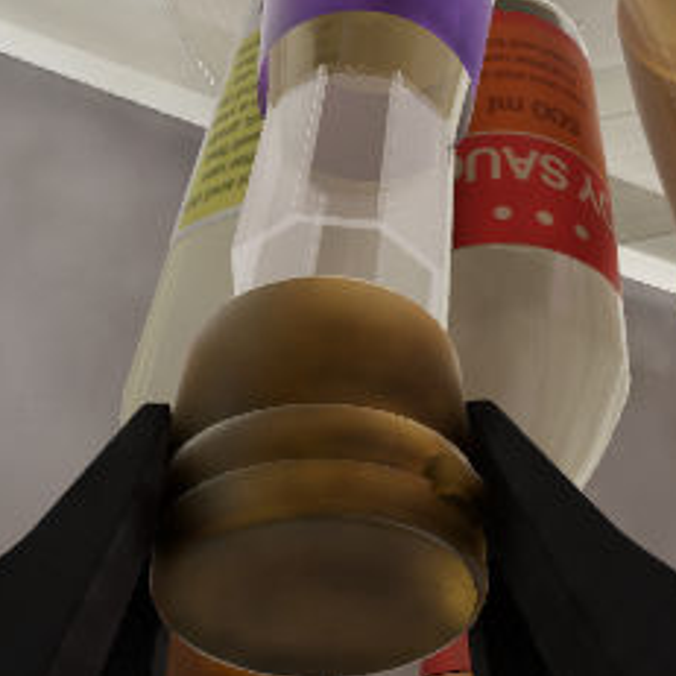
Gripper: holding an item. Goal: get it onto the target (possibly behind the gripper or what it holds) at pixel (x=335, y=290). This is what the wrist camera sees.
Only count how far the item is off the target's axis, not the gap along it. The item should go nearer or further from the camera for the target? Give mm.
Nearer, 3 mm.
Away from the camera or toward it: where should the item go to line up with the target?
Toward it
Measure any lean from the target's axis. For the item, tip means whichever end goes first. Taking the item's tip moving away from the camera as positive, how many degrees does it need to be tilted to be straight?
-11°
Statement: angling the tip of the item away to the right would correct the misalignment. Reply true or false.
true
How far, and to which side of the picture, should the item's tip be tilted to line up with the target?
6° to the right
